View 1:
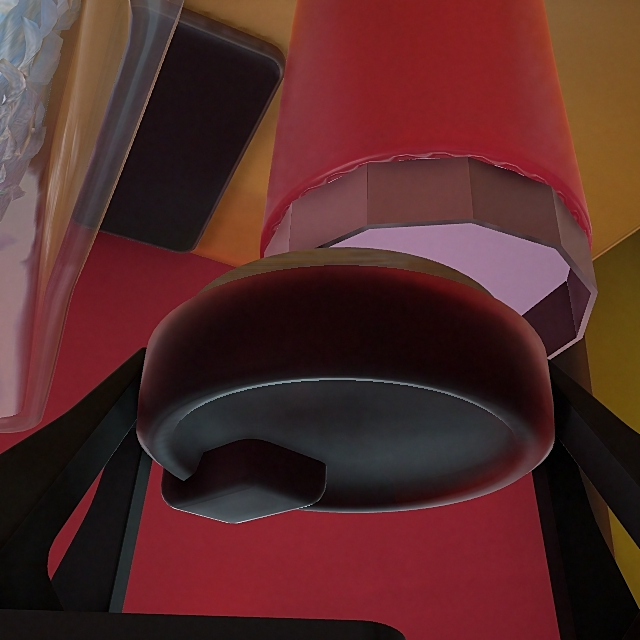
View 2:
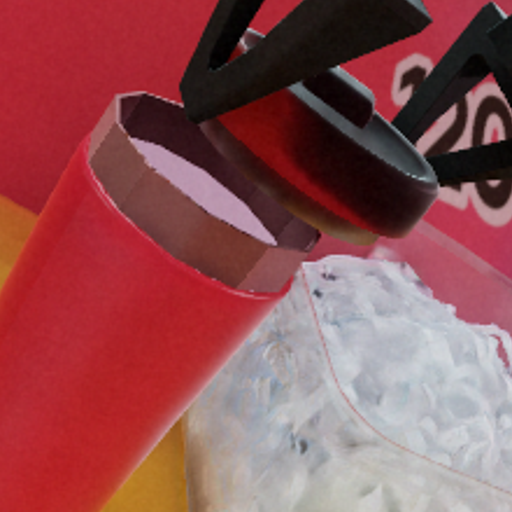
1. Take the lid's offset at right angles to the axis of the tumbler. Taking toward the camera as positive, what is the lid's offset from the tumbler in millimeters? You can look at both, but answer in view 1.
7.3 mm
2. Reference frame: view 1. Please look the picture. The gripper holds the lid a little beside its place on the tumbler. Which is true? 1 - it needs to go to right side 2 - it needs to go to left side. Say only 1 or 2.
1
